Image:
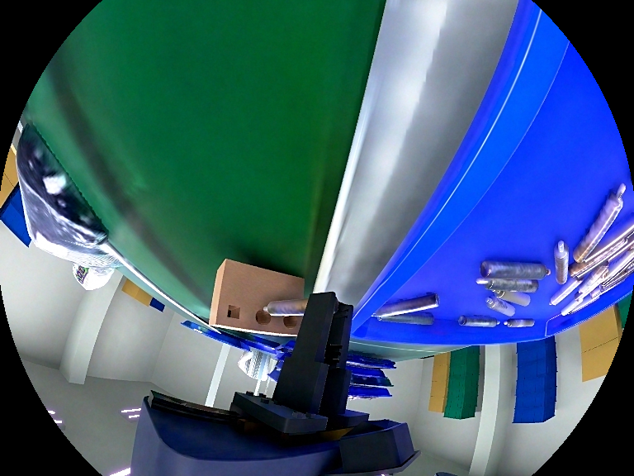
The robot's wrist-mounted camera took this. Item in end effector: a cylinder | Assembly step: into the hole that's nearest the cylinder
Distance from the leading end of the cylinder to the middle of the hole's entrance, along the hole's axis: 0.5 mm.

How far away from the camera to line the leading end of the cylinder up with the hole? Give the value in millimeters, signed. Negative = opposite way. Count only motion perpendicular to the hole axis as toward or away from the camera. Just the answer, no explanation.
-2.5
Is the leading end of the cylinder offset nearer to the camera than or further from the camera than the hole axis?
Further
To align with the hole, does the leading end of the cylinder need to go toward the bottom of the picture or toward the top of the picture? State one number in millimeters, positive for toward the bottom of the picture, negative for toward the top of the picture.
6.0
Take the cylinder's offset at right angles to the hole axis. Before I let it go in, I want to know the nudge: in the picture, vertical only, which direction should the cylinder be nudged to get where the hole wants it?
Down
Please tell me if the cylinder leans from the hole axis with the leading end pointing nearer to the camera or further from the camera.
Nearer
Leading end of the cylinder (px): [264, 308]
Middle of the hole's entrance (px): [263, 317]
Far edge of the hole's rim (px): [270, 315]
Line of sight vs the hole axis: 21°
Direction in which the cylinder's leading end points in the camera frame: [-0.77, 0.25, 0.59]
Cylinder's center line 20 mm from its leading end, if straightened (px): [275, 306]
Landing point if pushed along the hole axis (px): [264, 309]
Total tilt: 16°
